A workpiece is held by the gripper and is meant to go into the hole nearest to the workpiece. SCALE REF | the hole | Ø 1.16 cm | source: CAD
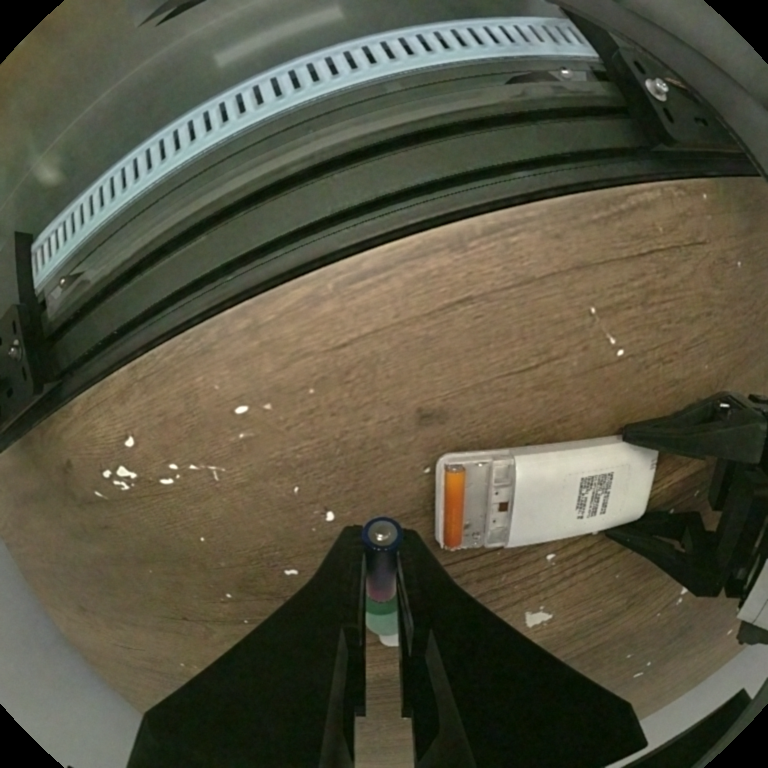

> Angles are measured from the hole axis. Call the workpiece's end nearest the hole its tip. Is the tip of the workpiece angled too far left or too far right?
Too far left
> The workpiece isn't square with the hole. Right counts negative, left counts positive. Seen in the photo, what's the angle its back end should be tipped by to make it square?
5°
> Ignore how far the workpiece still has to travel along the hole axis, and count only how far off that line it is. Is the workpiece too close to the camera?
Yes.
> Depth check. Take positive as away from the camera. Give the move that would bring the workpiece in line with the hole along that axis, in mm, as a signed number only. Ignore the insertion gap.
+7
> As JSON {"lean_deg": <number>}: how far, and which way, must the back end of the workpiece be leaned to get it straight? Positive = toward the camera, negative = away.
{"lean_deg": -3}
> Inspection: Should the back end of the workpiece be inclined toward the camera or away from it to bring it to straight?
The back end should be inclined 3° away from the camera.
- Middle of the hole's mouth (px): (381, 589)
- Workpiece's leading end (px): (381, 589)
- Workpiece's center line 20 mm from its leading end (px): (381, 568)
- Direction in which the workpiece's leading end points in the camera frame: [-0.01, 0.80, 0.60]
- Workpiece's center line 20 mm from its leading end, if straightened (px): (376, 566)
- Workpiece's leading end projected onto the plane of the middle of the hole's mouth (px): (385, 605)
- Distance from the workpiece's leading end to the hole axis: 7 mm
